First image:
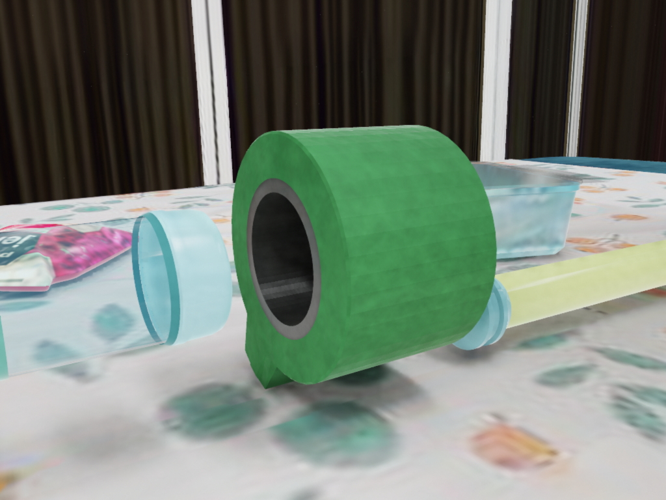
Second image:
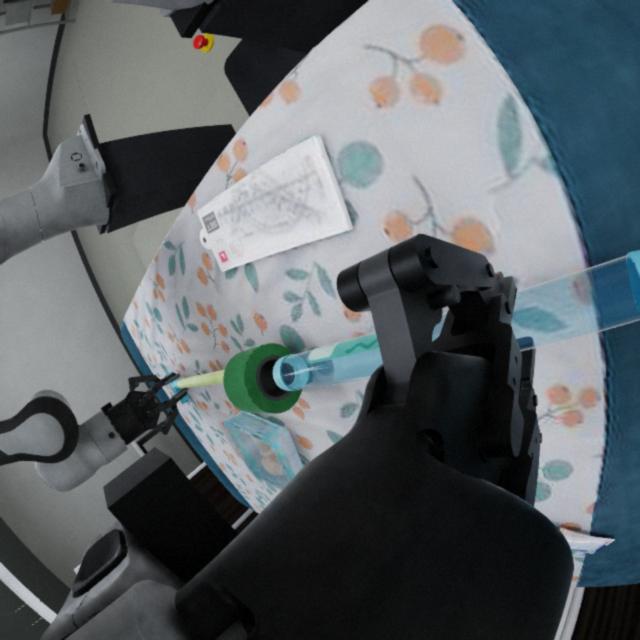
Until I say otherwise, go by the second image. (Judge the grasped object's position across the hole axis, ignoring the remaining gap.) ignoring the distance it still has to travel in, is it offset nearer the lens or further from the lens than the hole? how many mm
nearer the lens, 2.2 mm
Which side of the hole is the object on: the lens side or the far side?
the lens side
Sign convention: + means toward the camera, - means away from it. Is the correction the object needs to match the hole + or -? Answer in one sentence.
The correction is -.
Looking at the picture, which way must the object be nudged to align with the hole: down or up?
Down
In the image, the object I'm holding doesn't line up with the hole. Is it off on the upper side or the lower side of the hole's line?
upper
